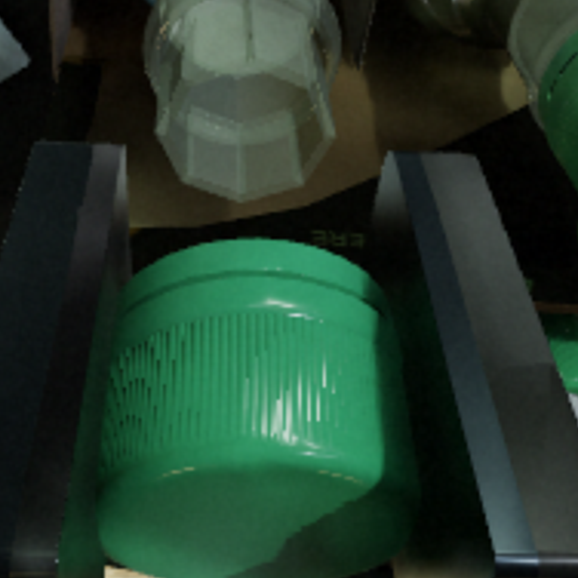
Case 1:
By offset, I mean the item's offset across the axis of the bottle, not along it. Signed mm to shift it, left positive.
-0.6 mm
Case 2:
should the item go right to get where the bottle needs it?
yes
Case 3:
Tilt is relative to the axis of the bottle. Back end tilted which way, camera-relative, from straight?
Away from the camera.
